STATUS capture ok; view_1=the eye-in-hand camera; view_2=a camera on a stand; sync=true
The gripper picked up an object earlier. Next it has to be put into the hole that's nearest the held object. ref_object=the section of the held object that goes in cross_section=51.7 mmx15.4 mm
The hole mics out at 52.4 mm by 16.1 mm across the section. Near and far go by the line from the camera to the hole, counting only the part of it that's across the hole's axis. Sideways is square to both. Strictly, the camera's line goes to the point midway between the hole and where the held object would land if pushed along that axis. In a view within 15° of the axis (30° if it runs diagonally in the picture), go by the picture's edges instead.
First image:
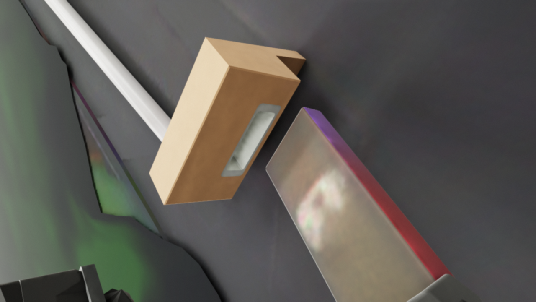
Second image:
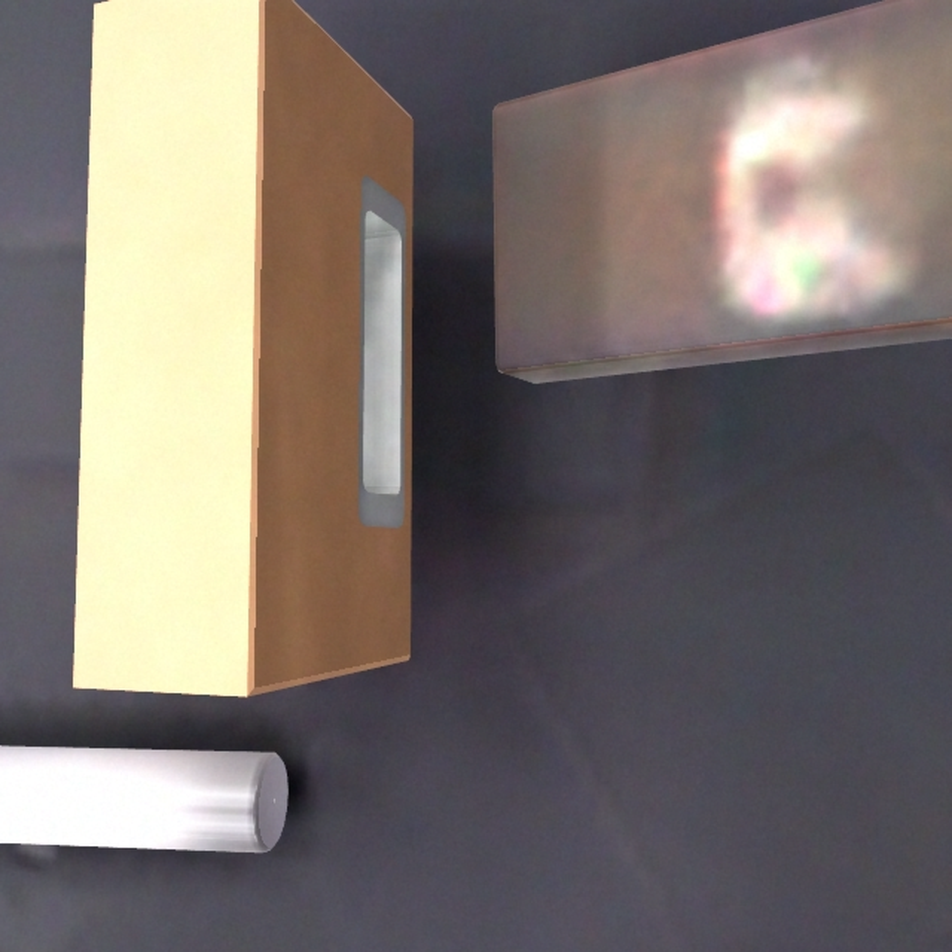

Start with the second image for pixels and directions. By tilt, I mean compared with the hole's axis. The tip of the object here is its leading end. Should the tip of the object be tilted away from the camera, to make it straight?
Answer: No

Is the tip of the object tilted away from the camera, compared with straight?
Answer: Yes

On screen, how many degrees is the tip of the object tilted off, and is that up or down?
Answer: 3°, down

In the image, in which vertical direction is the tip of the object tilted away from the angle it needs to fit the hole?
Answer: Down

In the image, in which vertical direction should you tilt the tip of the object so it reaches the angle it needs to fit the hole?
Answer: Up

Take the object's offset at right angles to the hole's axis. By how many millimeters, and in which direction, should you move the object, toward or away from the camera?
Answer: 14.4 mm toward the camera

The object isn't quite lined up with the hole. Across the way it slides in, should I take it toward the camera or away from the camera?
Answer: toward

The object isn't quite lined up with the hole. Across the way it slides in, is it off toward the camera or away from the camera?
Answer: away

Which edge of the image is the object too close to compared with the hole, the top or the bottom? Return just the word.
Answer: top

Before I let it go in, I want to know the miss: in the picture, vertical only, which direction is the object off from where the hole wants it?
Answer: Up
